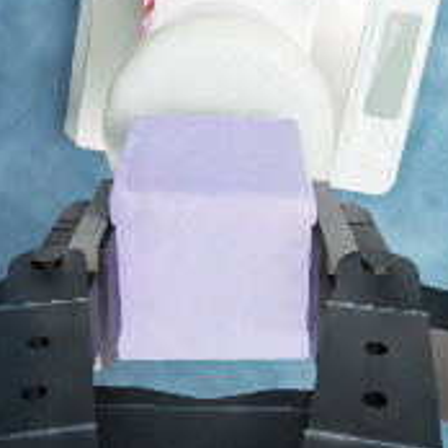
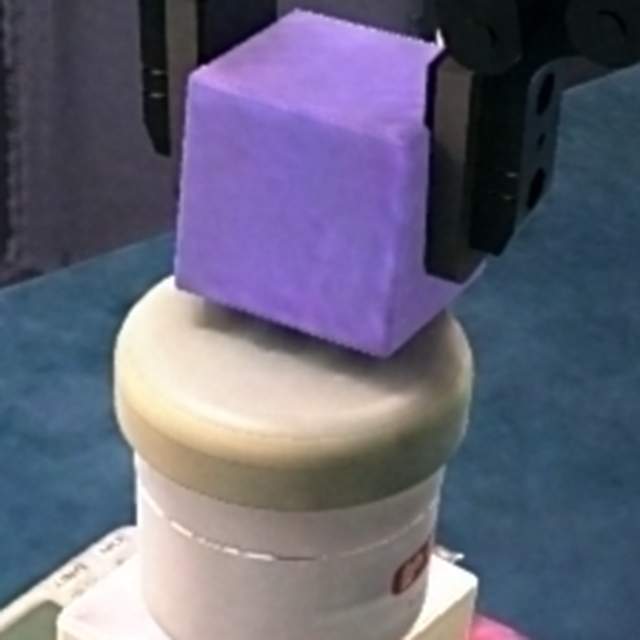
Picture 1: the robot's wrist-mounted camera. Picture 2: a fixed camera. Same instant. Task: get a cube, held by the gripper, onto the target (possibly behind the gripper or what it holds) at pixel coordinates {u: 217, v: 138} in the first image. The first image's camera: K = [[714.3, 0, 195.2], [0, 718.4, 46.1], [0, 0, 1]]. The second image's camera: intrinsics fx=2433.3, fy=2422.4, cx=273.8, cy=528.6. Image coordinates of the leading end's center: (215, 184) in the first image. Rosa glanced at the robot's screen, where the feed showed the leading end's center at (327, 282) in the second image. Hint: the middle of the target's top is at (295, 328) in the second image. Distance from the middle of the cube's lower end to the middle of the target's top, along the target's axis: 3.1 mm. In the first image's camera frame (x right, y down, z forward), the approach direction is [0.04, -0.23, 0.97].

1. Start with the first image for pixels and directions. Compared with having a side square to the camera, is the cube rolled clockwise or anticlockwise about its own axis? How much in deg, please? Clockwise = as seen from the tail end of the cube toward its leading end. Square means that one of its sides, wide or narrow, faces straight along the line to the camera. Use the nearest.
2° anticlockwise
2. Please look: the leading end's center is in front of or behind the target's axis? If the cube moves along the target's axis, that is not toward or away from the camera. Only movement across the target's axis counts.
behind
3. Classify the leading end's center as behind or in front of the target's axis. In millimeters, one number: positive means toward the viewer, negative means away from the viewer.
-9.9
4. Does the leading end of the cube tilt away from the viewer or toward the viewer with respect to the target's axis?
toward
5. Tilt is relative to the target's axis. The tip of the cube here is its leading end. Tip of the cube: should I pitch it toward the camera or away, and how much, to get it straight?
Away, 6°
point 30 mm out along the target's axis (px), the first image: (215, 195)
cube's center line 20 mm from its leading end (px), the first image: (214, 235)
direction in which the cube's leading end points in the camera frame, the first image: [0.04, -0.34, 0.94]
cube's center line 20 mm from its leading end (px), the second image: (340, 164)
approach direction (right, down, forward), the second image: [-0.04, 0.79, 0.62]
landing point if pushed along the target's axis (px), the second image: (326, 299)
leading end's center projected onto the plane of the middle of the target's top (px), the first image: (216, 178)
